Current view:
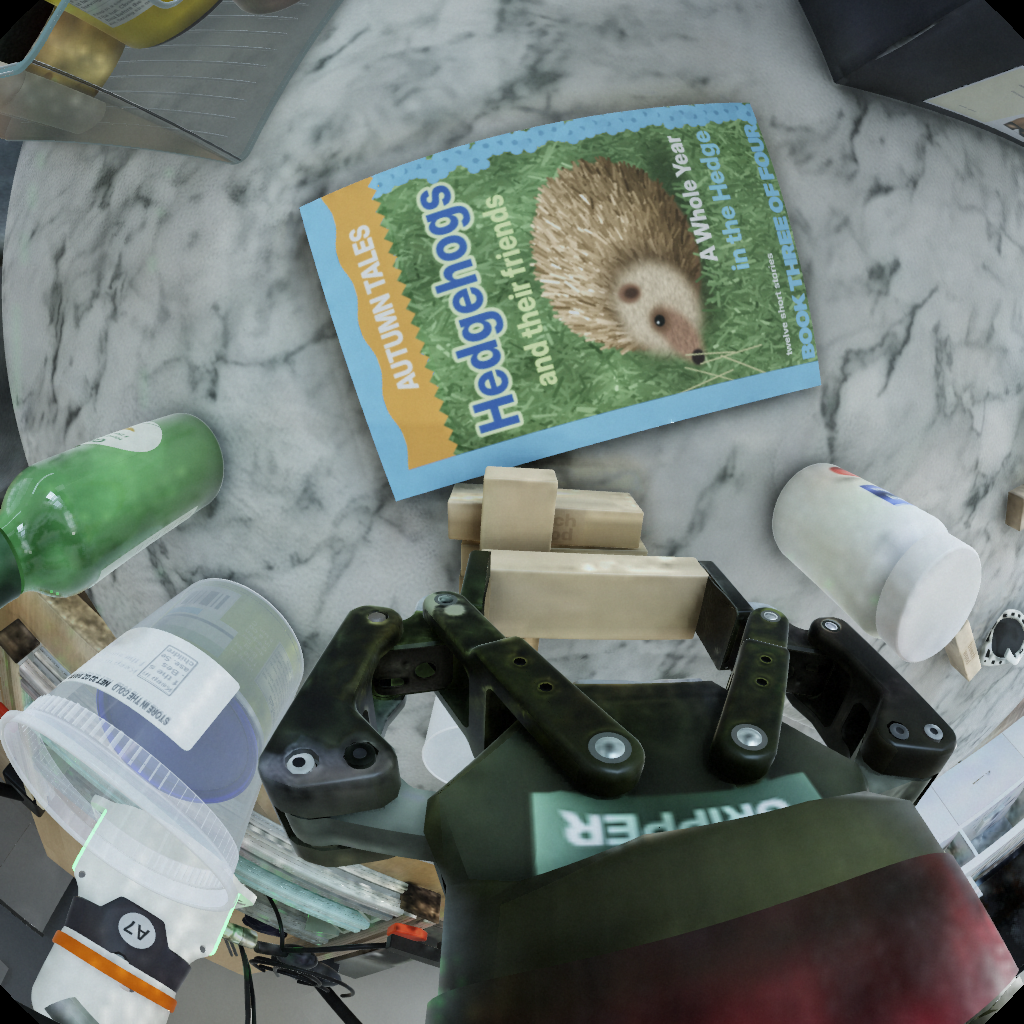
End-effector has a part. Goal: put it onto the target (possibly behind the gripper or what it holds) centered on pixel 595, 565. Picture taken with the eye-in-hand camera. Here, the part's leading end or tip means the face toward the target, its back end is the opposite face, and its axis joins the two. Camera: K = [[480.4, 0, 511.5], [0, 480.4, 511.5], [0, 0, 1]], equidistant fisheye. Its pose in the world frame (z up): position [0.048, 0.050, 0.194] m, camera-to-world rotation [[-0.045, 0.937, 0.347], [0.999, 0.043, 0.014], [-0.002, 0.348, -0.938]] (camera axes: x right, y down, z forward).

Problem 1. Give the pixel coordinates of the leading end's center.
(588, 586)

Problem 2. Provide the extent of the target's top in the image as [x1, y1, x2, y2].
[542, 547, 649, 583]

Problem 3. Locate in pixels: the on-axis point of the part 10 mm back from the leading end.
(592, 600)

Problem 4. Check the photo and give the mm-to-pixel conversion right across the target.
2.5

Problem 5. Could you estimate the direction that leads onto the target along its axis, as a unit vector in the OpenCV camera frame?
[0.00, -0.35, 0.94]

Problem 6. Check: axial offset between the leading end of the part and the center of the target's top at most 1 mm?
No

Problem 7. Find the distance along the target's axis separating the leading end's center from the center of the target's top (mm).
23

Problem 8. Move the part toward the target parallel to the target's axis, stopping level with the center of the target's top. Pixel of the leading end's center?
(579, 557)

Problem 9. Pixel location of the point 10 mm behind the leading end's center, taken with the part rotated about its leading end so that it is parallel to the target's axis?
(592, 600)

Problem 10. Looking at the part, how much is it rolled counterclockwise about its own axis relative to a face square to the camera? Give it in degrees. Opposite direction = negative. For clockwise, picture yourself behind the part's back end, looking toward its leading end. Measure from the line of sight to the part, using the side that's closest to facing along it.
-21

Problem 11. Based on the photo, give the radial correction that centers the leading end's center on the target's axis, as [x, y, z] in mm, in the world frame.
[3.7, 6.9, 0.0]

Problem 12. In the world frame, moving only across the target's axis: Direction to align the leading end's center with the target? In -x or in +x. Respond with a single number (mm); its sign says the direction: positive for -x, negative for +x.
-4

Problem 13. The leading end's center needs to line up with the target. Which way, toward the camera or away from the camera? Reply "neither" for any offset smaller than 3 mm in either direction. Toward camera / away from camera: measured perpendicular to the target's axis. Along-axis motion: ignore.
Away

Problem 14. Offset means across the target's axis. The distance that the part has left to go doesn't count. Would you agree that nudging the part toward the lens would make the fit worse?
Yes

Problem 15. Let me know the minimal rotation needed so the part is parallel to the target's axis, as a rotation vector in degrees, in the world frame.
[0, 1, 0]

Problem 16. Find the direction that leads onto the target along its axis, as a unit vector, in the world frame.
[0.00, 0.00, -1.00]
